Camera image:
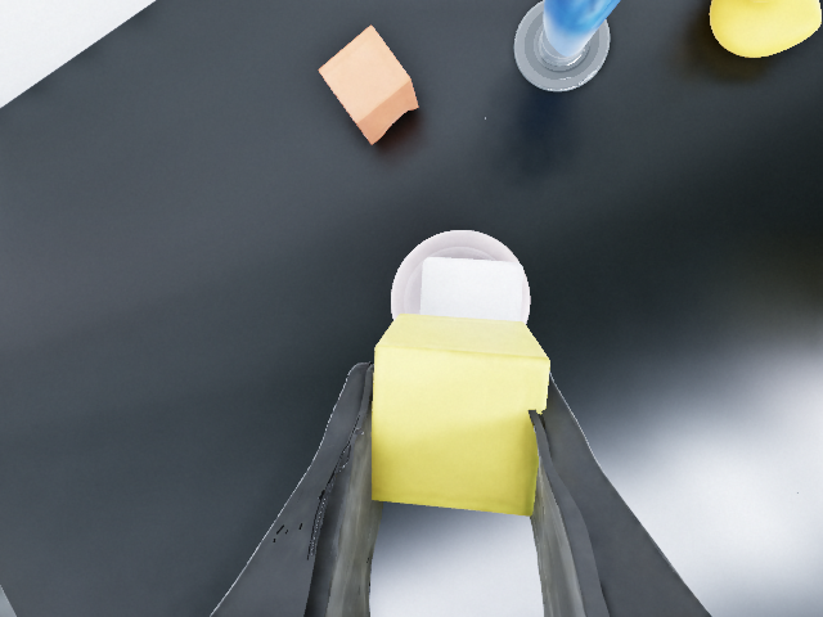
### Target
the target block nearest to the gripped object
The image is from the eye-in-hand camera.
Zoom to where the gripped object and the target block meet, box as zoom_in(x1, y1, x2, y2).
zoom_in(290, 200, 650, 560)
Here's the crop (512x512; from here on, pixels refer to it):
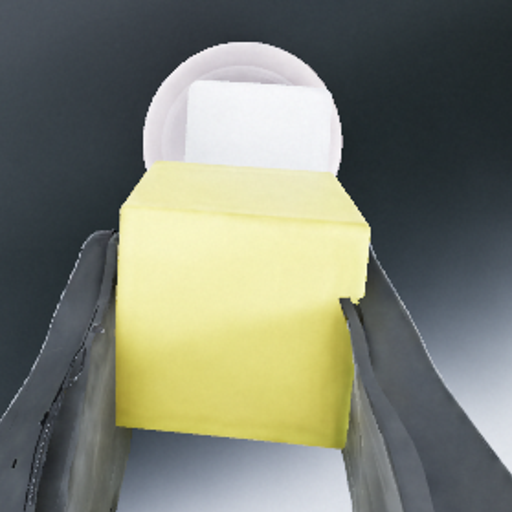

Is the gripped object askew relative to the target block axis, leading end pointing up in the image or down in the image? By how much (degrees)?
up, 7°

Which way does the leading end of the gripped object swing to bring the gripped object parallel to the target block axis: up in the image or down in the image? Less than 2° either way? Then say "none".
down

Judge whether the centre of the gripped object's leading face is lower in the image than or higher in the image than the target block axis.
lower

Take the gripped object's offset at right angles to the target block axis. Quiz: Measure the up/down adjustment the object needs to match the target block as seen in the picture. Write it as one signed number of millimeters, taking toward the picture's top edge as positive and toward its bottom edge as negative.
+17.6 mm

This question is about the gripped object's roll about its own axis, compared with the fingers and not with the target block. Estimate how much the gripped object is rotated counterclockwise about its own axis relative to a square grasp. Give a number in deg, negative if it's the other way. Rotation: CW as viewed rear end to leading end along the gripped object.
-7
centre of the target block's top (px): (256, 154)
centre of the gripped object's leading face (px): (236, 251)
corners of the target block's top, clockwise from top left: (191, 82), (333, 90), (322, 226), (182, 215)
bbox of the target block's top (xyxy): [182, 82, 333, 226]
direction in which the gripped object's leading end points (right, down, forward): [0.11, -0.19, 0.98]

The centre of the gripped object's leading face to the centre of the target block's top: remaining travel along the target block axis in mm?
Hard to tell when looking along the axis: roughly 16 to 31 mm. A look from the side would help.
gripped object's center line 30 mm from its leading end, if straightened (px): (232, 297)
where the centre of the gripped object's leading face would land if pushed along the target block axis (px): (238, 228)
